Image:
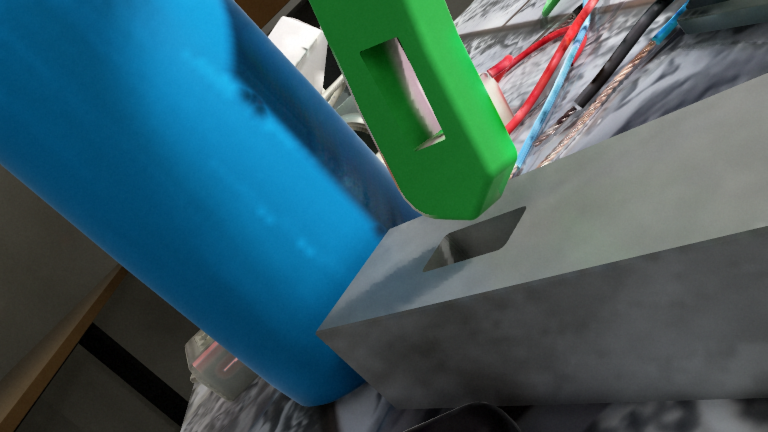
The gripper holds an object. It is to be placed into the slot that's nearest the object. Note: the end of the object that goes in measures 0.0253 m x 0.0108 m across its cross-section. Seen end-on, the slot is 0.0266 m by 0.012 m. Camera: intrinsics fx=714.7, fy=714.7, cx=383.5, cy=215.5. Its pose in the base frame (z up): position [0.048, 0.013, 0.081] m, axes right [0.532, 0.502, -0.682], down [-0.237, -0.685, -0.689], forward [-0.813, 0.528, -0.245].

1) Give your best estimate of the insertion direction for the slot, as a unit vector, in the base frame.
[0.00, 0.00, -1.00]

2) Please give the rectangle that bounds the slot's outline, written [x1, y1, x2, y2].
[420, 204, 529, 273]

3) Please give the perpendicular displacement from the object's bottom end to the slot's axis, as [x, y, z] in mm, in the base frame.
[-2.6, -3.0, 0.0]

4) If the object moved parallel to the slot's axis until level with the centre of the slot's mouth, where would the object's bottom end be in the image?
(486, 227)

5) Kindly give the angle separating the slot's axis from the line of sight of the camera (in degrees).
70

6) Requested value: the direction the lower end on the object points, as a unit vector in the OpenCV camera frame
[0.42, 0.87, 0.24]

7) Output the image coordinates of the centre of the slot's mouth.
(471, 240)

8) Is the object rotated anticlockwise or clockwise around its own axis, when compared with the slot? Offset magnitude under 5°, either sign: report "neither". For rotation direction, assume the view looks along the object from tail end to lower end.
neither

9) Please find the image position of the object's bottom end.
(471, 212)

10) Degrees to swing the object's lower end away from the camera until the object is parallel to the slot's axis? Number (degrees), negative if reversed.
1

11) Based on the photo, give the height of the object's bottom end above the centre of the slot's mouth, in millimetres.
4.5

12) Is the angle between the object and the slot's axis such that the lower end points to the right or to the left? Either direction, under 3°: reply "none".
Left

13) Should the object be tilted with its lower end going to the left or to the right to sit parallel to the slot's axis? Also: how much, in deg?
18° right

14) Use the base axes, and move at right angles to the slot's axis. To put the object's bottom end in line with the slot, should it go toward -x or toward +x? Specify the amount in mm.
2.6 mm -x

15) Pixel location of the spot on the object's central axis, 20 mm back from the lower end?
(431, 121)
